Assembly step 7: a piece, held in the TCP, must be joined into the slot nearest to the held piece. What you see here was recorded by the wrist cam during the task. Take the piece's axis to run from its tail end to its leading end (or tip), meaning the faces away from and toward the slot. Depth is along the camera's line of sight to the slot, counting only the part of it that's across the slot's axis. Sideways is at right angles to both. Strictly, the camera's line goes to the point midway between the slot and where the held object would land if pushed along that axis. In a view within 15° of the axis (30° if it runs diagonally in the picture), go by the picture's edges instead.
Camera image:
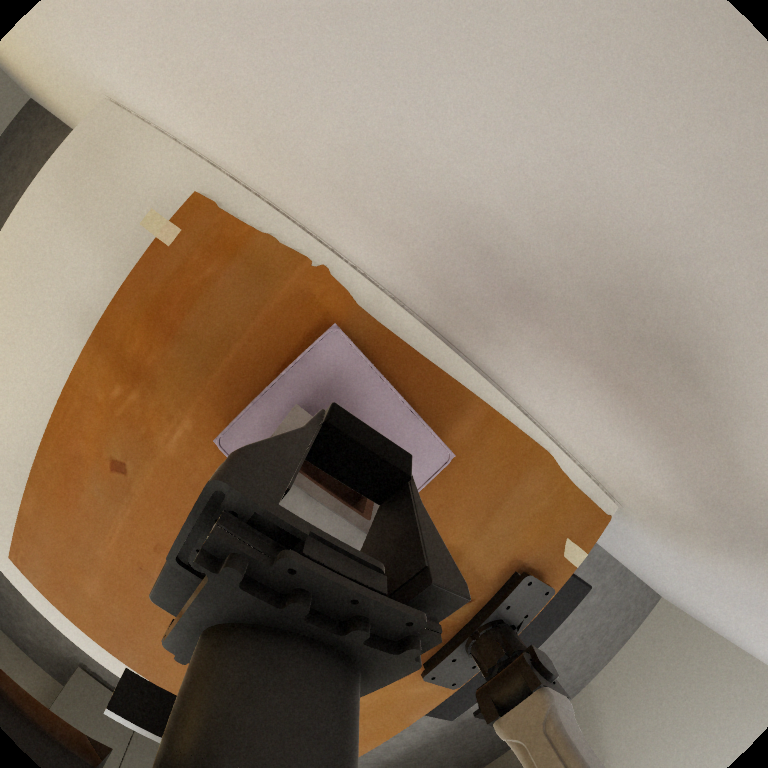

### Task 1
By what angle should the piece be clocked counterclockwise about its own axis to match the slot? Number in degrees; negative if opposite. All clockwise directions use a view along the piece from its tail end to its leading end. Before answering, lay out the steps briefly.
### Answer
Across its leading end, its midline runs from (302, 443) to (382, 494)
Matched to the slot, that would run from (303, 441) to (381, 496)
So it's rolled about 4° counterclockwise
Final answer: -4

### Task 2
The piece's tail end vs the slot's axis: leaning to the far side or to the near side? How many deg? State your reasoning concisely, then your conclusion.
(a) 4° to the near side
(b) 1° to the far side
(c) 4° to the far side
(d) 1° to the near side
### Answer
If it were straight, the piece would be seen about 55° from end-on
It's seen about 51° from end-on
Its tail end leans 55 - 51 = 4° to the near side, so its leading end points to the far side
Final answer: a

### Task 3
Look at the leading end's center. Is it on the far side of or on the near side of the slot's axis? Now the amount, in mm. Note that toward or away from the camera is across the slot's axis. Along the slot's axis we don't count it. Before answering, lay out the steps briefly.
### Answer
Leading end at (343, 470), slot at (332, 478)
Gap along the axis ≈ 27.1 mm
Pushed straight in, it lands at (315, 497)
Its miss has a component of 25.7 px to the near side
Scale that way ≈ 1.08 px/mm
Offset = 25.7 / 1.08 = 23.8 mm
Final answer: 23.8 mm to the near side

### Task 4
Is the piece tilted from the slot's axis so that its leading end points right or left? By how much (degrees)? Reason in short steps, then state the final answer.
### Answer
Leading end at (343, 470)
20 mm back along its center line: (365, 447)
If it were straight, that would be at (366, 446)
The difference has a component of 0.4 px left
At about 2.06 px/mm, that's 0.4 / 2.06 = 0.2 mm
Its tail end leans asin(0.2 / 20) = 1° that way, so its leading end points right
Final answer: 1° right

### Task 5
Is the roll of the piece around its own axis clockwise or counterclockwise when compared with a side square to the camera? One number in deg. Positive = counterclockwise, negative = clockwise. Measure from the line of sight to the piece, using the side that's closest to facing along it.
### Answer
19

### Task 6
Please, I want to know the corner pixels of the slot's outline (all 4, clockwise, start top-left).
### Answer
(303, 443), (368, 491), (363, 514), (291, 463)

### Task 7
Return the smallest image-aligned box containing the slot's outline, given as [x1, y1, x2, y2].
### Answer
[291, 443, 368, 514]

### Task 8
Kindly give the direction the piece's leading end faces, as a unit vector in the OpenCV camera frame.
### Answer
[-0.61, 0.68, 0.40]

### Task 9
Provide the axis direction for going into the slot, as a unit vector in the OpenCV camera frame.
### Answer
[-0.63, 0.69, 0.35]
